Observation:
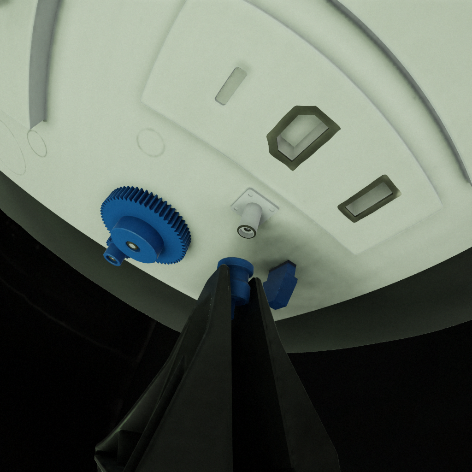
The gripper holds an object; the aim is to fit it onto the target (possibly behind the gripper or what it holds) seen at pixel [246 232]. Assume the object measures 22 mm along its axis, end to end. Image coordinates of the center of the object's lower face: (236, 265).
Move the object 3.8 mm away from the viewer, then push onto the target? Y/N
No. That move goes the wrong way. Swing the object's tail end 9° to the left and 5° toward the viewer, pivoting on its leading end. Move the object 3.8 mm toward the viewer. Then push it straight on.
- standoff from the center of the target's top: 14.8 mm
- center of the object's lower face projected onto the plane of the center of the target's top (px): (244, 237)
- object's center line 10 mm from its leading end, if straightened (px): (229, 286)
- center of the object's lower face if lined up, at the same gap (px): (237, 260)
